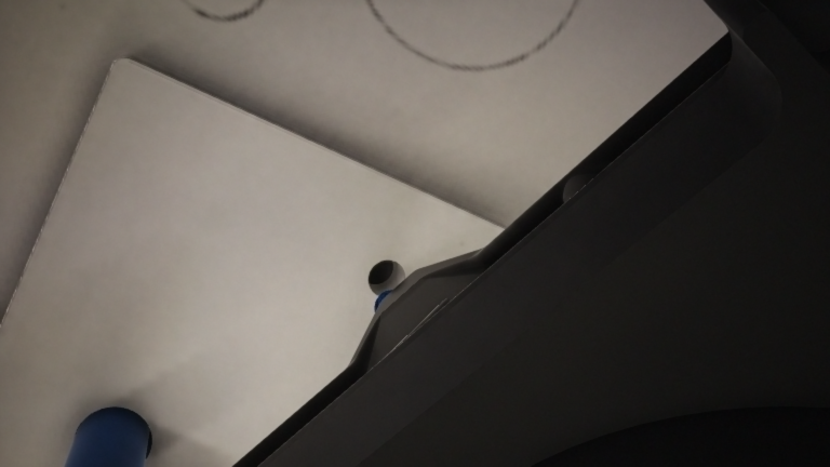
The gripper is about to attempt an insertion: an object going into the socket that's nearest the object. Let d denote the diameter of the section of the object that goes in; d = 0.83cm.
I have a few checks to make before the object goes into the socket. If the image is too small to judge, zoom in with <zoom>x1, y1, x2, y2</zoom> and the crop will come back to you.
<zoom>330, 220, 460, 350</zoom>
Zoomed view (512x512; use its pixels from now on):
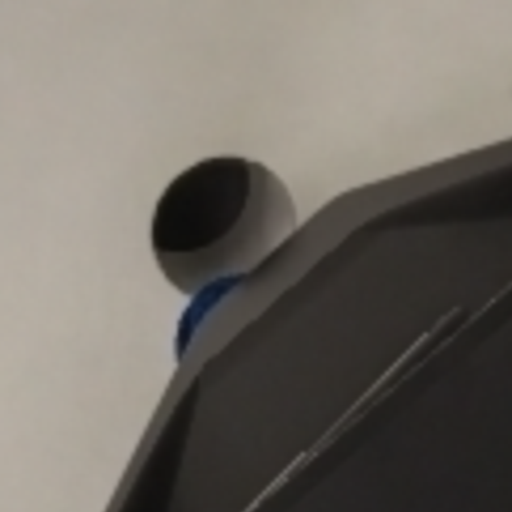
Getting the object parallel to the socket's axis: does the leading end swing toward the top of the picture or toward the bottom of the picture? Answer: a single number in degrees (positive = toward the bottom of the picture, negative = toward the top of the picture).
-9
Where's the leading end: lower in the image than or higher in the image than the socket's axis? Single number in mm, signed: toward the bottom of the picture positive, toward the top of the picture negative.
5.2
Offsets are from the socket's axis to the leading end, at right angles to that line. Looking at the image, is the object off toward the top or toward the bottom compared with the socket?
It's off toward the bottom of the image.
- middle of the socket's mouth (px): (225, 230)
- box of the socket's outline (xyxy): [154, 158, 296, 302]
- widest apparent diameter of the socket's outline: 147 px
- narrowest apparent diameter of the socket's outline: 140 px
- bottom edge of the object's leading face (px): (241, 412)
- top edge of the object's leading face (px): (234, 273)
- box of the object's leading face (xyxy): [172, 273, 303, 411]
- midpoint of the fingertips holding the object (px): (384, 335)
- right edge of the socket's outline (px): (297, 226)
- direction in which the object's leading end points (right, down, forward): [-0.31, -0.01, 0.95]
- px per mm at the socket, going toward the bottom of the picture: 16.0
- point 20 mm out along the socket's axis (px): (299, 308)
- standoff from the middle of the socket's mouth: 6.8 mm
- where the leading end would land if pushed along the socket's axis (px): (214, 315)
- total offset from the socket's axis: 5.3 mm
